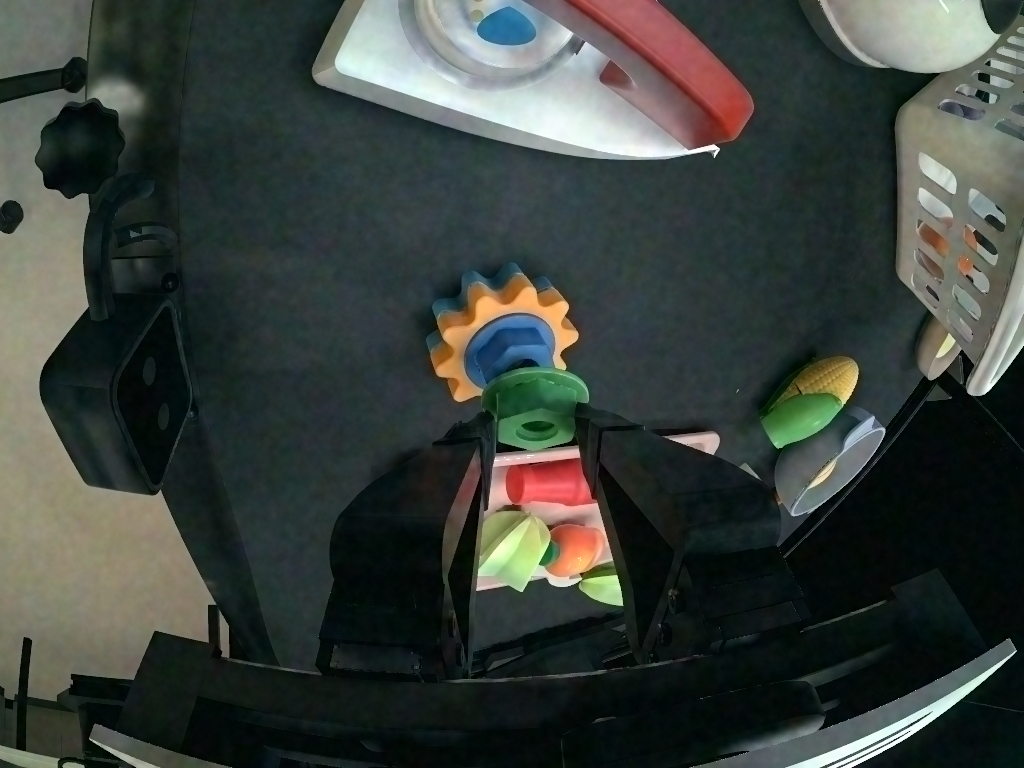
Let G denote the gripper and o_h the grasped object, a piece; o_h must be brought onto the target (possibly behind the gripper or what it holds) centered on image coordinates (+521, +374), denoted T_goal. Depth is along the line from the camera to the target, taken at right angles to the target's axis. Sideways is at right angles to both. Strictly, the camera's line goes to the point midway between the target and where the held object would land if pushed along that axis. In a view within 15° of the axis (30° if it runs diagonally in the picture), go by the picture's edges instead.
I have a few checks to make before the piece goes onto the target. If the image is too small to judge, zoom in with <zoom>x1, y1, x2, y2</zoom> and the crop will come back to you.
<zoom>450, 280, 630, 460</zoom>
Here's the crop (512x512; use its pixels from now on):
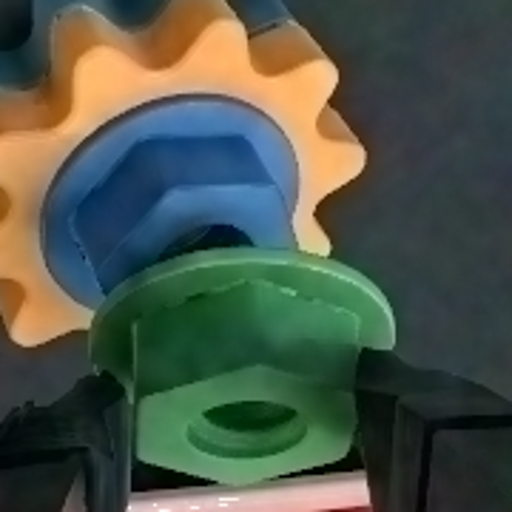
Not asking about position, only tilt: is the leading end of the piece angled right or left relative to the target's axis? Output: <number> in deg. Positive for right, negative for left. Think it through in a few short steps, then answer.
Leading end at (241,334)
10 mm back along its center line: (245,411)
If it were straight, that would be at (274,395)
The difference has a component of 33.1 px left
At about 9.25 px/mm, that's 33.1 / 9.25 = 3.6 mm
Its back end leans asin(3.6 / 10) = 21° that way, so its leading end points right
Answer: 21
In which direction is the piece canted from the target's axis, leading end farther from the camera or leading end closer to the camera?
Closer
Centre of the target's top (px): (204,268)
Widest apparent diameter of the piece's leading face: 305 px
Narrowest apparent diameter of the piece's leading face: 165 px
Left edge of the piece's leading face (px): (98,362)
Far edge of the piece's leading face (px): (284,404)
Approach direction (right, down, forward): [-0.33, -0.64, 0.69]
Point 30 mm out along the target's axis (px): (302,449)
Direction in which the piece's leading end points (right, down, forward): [-0.02, -0.82, 0.56]
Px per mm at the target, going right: 8.4
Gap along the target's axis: 12.1 mm
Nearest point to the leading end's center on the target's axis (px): (240,336)
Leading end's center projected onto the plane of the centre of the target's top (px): (204,266)
